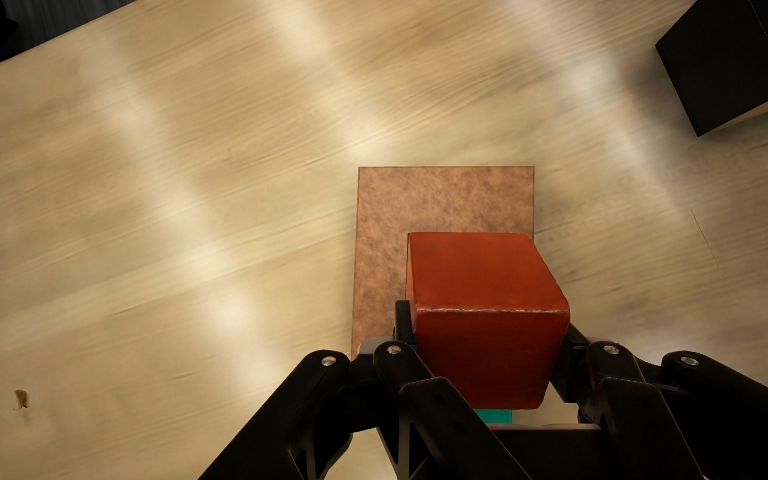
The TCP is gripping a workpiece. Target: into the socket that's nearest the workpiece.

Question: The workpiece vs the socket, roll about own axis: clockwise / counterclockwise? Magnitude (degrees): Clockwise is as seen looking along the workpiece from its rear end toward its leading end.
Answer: 1.2° clockwise
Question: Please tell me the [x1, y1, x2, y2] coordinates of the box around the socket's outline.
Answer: [404, 232, 499, 327]
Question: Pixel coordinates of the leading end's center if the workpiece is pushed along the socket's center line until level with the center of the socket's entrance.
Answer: (458,276)
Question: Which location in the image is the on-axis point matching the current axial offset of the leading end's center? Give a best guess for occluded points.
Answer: (453,281)
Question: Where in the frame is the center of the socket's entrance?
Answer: (451,279)
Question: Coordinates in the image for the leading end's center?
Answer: (461,278)
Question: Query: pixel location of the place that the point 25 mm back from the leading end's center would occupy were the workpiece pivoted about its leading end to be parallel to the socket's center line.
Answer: (464,280)
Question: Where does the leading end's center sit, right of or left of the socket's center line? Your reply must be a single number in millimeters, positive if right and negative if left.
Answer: 3.8
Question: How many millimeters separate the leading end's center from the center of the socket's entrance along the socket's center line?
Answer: Can't tell exactly from nearly end-on: roughly 28 to 52 mm. A look from the side would help.
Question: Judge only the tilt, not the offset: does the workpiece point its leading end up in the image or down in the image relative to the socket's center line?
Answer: Up
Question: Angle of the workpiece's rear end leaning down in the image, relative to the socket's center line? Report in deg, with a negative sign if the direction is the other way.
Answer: 35.5
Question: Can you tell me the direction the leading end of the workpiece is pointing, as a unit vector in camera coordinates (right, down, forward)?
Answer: [0.01, -0.52, 0.85]
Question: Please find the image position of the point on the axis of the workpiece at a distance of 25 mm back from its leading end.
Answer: (471,316)
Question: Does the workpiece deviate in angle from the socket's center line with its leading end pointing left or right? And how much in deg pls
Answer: 6.3° left
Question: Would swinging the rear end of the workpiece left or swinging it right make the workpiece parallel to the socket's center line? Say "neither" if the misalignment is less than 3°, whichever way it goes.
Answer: Left
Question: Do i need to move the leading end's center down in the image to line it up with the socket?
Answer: Yes
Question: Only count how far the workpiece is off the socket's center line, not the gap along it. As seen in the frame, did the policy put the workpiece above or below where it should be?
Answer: Above
